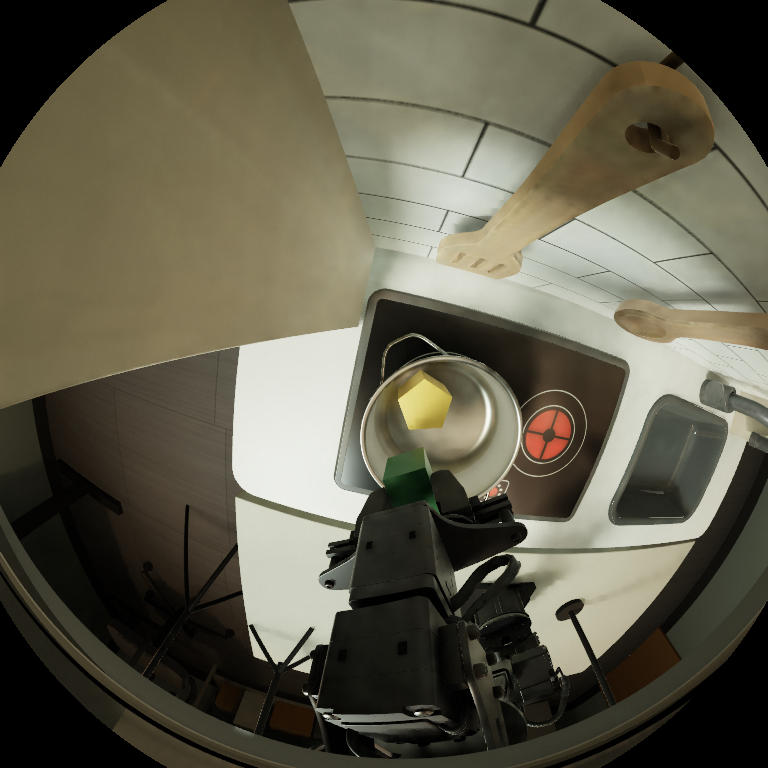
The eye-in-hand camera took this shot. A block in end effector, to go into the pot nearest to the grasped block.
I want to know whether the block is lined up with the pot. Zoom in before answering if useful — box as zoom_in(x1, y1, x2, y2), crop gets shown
zoom_in(190, 330, 600, 740)
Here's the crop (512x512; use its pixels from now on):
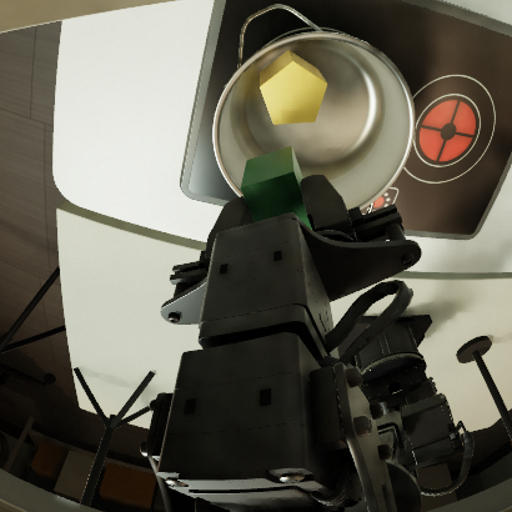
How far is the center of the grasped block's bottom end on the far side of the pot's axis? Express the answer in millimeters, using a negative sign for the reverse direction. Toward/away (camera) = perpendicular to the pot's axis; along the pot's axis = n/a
17
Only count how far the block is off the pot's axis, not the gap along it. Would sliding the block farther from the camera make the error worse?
Yes
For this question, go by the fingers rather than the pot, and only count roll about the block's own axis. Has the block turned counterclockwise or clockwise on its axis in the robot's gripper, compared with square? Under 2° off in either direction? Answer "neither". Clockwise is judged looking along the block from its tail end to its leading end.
neither
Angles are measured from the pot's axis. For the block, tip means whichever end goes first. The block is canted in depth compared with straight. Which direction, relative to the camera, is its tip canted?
Away from the camera
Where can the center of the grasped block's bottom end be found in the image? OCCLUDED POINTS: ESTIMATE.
[280, 183]
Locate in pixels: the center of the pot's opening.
[317, 137]
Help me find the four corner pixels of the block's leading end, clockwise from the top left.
[246, 160], [291, 145], [312, 204], [269, 217]
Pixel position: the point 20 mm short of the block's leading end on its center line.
[280, 199]
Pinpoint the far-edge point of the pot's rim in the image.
[331, 217]
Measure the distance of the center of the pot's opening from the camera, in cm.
21.9 cm
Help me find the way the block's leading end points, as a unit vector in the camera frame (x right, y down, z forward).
[0.09, -0.13, 0.99]
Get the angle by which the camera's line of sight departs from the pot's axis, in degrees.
24
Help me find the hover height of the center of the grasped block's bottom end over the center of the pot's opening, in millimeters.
13
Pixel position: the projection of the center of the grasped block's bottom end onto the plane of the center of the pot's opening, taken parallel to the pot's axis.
[279, 172]
